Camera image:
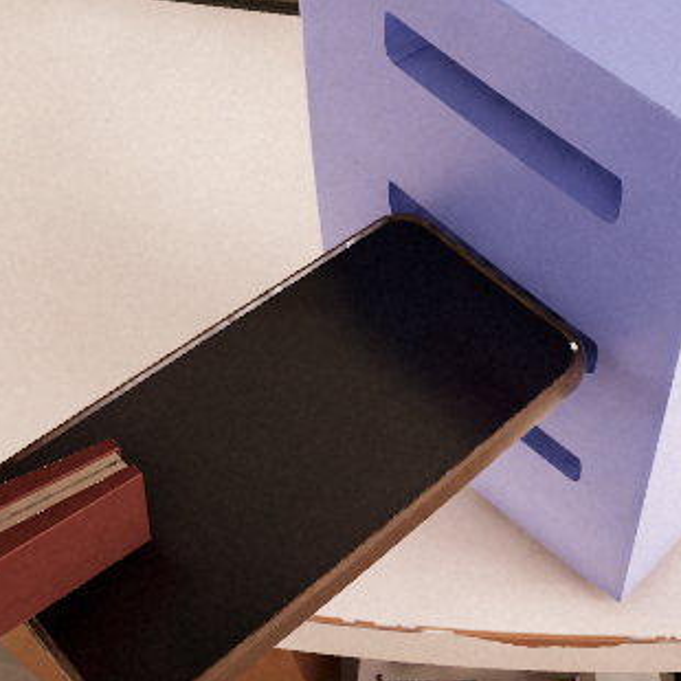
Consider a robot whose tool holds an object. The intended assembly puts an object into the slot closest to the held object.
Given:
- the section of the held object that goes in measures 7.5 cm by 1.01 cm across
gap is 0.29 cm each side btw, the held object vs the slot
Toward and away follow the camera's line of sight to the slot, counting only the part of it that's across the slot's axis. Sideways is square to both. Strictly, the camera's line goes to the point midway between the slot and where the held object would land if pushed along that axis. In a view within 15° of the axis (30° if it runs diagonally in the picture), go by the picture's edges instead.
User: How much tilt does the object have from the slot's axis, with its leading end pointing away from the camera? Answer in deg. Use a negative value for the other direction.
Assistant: 1
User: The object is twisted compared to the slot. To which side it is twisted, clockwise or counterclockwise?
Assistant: Counterclockwise
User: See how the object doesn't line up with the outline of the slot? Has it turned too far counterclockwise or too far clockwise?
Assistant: counterclockwise
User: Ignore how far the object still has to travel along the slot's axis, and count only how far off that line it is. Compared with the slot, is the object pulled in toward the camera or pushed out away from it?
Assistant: Pulled in
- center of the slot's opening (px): (485, 276)
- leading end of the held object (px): (497, 282)
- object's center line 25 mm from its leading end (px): (431, 331)
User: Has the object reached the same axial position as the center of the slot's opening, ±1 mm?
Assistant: yes
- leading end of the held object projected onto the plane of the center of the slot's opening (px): (498, 281)
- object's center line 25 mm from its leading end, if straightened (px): (431, 332)
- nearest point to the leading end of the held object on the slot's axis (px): (484, 277)
